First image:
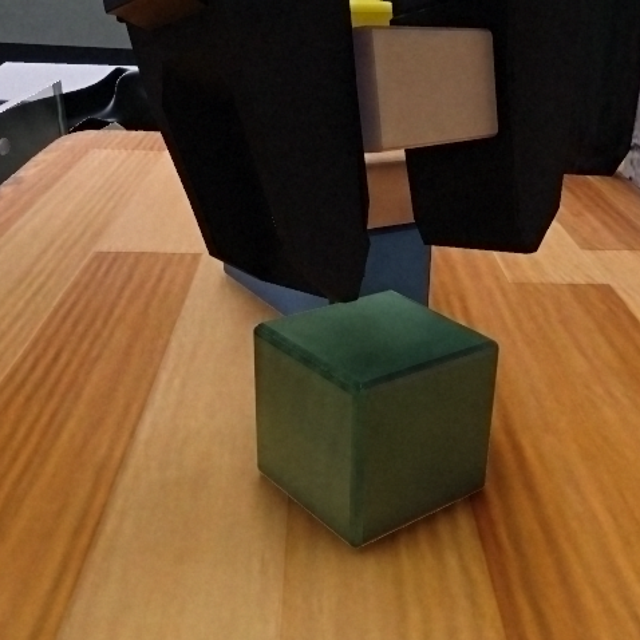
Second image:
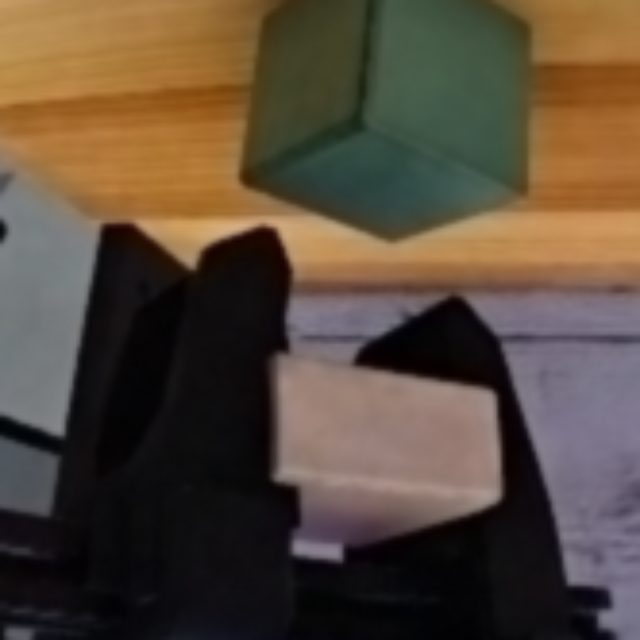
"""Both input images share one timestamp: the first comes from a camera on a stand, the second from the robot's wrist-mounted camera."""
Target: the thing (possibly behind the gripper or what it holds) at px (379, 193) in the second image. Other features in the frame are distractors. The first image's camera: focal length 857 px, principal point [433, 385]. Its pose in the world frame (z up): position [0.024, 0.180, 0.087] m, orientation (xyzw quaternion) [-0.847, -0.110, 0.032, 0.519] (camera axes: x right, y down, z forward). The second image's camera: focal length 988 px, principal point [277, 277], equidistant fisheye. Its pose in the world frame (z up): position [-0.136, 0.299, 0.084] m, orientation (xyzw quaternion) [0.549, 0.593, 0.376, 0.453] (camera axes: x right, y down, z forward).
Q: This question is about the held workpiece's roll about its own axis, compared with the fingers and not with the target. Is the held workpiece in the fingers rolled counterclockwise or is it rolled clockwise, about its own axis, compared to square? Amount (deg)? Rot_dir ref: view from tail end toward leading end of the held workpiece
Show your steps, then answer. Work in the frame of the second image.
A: Across its leading end, its midline runs from [226, 390] to [433, 422]
Square in the fingers, that would run from [235, 384] to [422, 427]
So it's rolled about 9° counterclockwise
Final answer: 9 degrees counterclockwise
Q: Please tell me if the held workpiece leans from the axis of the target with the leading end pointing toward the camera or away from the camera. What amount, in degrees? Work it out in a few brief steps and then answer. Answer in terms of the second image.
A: If it were straight, the held workpiece would be seen about 79° from end-on
It's seen about 70° from end-on
Its tail end leans 79 - 70 = 9° toward the camera, so its leading end points away from the camera
Final answer: 9 degrees away
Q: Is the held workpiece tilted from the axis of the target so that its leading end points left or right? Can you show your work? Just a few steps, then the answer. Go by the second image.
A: Leading end at [335, 407]
10 mm back along its center line: [336, 482]
If it were straight, that would be at [326, 484]
The difference has a component of 10.2 px right
At about 7.97 px/mm, that's 10.2 / 7.97 = 1.3 mm
Its tail end leans asin(1.3 / 10) = 7° that way, so its leading end points left
Final answer: Left
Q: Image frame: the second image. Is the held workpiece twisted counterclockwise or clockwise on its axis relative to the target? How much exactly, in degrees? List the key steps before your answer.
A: Across its leading end, its midline runs from [226, 390] to [433, 422]
Matched to the target, that would run from [237, 382] to [420, 428]
So it's rolled about 11° counterclockwise
Final answer: 11 degrees counterclockwise
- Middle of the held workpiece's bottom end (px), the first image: [373, 146]
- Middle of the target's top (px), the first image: [376, 331]
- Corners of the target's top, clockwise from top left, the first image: [249, 321], [391, 286], [504, 340], [357, 390]
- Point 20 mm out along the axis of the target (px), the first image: [380, 212]
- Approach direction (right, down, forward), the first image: [-0.06, 0.89, 0.46]
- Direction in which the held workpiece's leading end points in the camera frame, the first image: [0.07, 0.95, 0.31]
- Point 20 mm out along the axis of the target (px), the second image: [366, 333]
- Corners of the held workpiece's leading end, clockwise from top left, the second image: [186, 425], [277, 346], [497, 386], [378, 453]
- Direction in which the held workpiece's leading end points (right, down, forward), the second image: [0.00, -0.89, 0.46]
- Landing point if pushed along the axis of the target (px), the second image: [359, 189]
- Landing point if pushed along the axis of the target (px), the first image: [368, 337]
